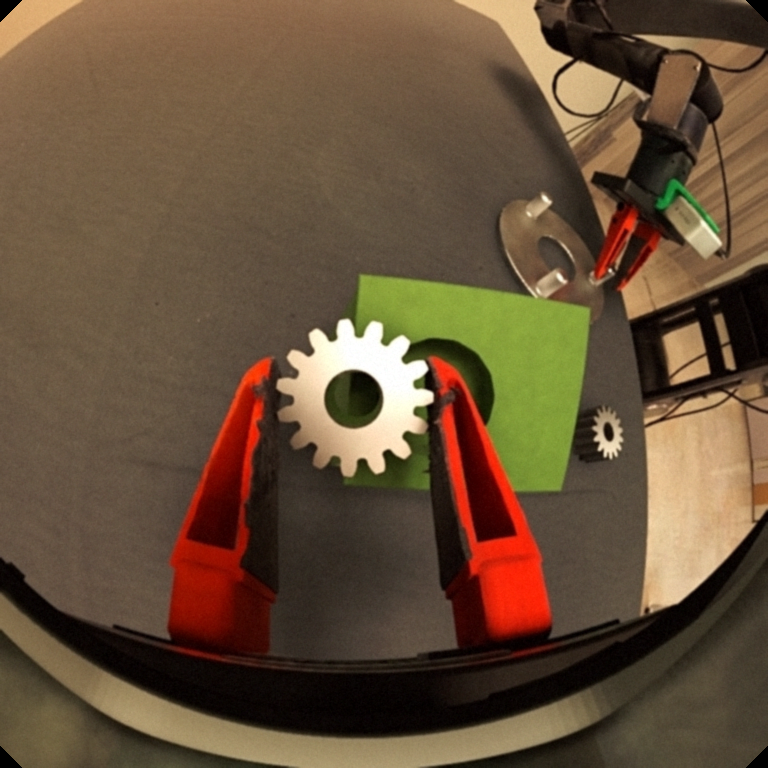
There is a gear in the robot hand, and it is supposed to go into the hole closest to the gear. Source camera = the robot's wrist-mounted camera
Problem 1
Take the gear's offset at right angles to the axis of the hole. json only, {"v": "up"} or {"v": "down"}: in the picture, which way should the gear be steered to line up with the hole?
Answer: {"v": "down"}
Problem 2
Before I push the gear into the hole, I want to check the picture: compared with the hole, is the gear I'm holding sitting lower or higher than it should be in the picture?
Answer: higher
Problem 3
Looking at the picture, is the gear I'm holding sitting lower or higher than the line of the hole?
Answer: higher
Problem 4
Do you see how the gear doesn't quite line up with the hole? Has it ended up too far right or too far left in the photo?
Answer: It's ended up too far left.
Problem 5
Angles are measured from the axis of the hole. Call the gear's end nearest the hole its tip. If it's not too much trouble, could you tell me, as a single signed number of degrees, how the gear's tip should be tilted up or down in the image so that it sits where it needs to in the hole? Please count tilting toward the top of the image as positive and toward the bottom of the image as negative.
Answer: +7°
